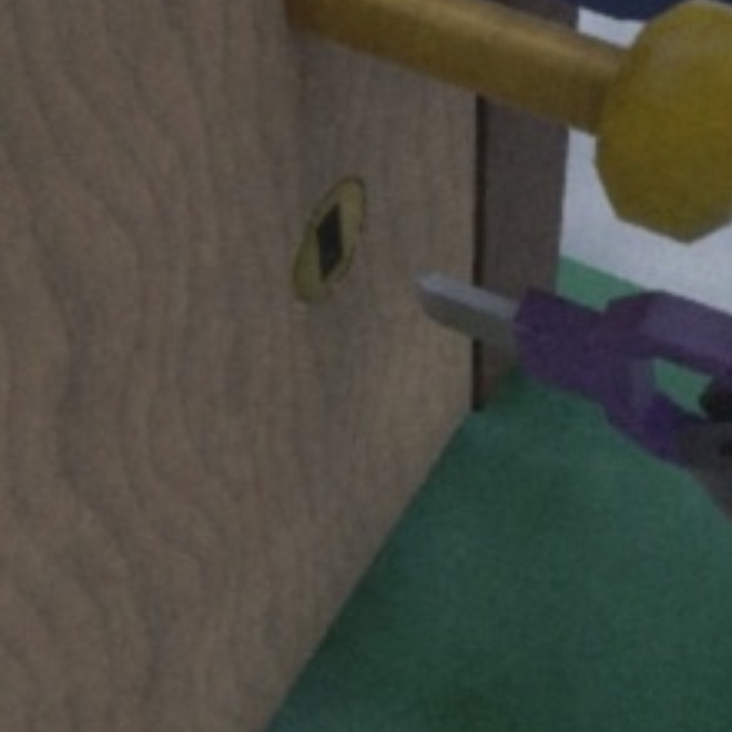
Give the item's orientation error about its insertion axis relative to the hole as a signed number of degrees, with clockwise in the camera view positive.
-15°
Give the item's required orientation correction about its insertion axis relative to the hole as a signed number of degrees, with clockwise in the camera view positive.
15°
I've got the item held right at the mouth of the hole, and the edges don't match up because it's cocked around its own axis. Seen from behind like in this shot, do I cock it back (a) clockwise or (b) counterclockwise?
a
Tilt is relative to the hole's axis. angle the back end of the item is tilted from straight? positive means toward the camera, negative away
+3°
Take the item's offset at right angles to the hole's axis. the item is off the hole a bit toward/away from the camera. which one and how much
toward, 10.1 mm
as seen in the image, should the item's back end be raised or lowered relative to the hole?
it should be lowered.
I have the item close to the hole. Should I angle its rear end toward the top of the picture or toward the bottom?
Bottom
